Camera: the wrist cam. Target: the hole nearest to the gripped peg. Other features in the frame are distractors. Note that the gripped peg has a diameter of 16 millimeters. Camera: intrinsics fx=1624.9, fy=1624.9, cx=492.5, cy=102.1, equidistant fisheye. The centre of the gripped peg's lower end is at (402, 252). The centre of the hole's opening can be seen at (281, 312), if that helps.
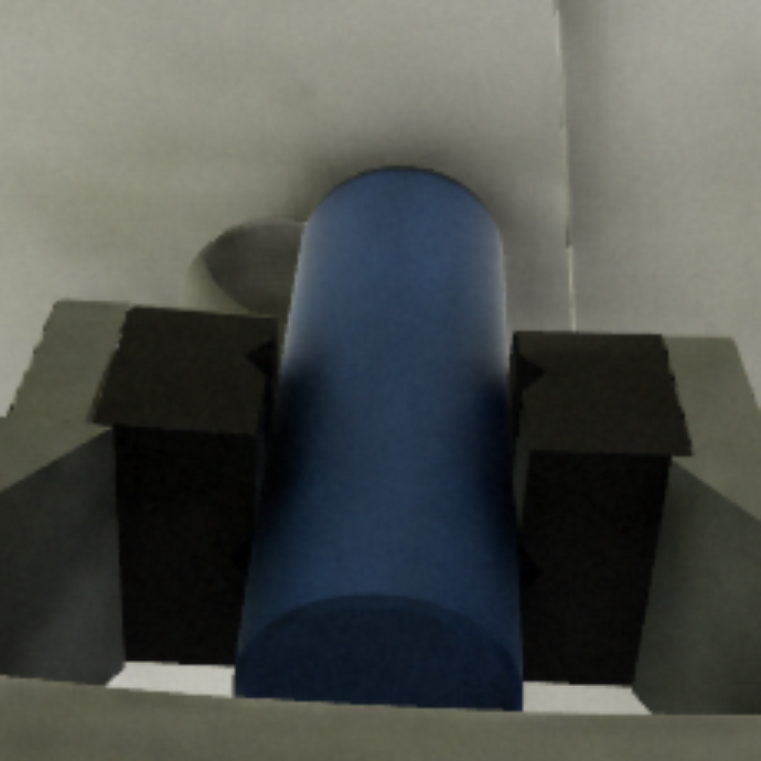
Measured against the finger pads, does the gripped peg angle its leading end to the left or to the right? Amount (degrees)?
1° right
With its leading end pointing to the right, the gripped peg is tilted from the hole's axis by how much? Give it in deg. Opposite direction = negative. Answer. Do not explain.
1
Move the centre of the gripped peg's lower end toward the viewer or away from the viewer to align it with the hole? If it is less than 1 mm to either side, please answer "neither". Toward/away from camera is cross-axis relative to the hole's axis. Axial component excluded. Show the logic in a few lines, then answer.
Leading end at (402, 252), hole at (281, 312)
Gap along the axis ≈ 1.5 mm
Pushed straight in, it lands at (402, 243)
Its miss has a component of 79.4 px toward the viewer
Scale that way ≈ 10.88 px/mm
Offset = 79.4 / 10.88 = 7.3 mm
Answer: Away
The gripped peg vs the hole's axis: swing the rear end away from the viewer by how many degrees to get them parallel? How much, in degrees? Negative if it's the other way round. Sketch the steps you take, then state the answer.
Leading end at (402, 252)
30 mm back along its center line: (388, 492)
If it were straight, that would be at (400, 468)
The difference has a component of 25.3 px away from the viewer
At about 12.83 px/mm, that's 25.3 / 12.83 = 2.0 mm
Its rear end leans asin(2.0 / 30) = 4° that way, so its leading end points toward the viewer
Answer: -4
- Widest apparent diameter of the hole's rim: 205 px
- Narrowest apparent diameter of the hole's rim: 177 px
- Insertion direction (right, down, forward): [-0.05, -0.37, 0.93]
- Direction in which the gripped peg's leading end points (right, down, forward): [-0.02, -0.43, 0.90]
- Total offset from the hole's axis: 11.8 mm
